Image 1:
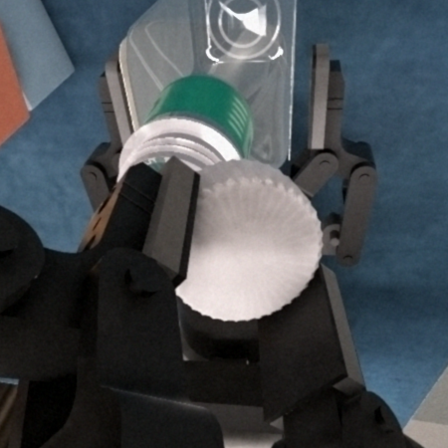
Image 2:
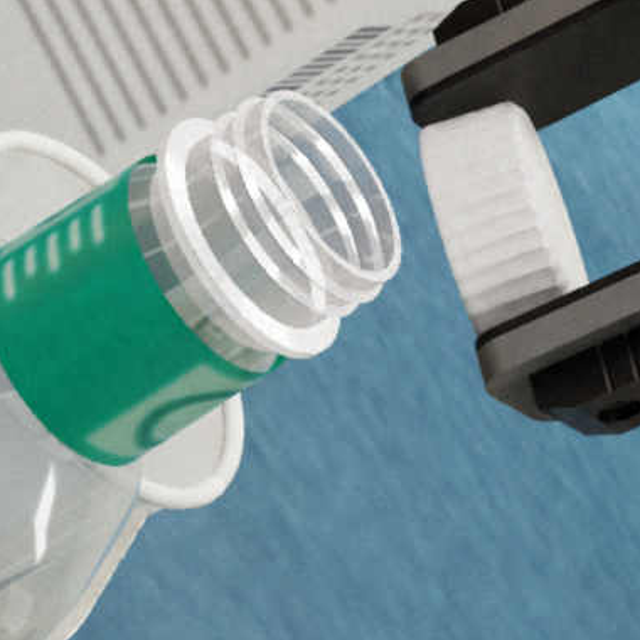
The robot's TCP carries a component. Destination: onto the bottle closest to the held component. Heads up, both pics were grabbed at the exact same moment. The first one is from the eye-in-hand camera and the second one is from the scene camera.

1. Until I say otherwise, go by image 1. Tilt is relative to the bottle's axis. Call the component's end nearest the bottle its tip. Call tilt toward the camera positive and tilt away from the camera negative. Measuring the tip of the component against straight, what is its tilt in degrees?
-17°

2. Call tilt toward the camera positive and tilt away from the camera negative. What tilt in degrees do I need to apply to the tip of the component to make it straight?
+17°

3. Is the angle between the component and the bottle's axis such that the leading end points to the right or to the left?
Left

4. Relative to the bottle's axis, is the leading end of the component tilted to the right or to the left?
Left

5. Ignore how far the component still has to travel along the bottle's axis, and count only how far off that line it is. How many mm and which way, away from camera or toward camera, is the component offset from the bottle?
5.6 mm toward the camera.
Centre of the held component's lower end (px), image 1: [235, 231]
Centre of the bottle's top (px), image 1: [172, 208]
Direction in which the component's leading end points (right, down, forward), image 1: [-0.16, -0.48, 0.86]
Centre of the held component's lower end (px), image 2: [463, 255]
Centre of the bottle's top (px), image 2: [332, 185]
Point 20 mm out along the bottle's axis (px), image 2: [445, 112]
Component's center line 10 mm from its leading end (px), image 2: [531, 232]
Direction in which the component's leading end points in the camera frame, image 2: [-0.94, 0.31, 0.12]
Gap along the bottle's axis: 9.4 mm
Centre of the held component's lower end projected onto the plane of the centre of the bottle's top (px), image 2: [410, 288]
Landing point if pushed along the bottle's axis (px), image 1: [239, 210]
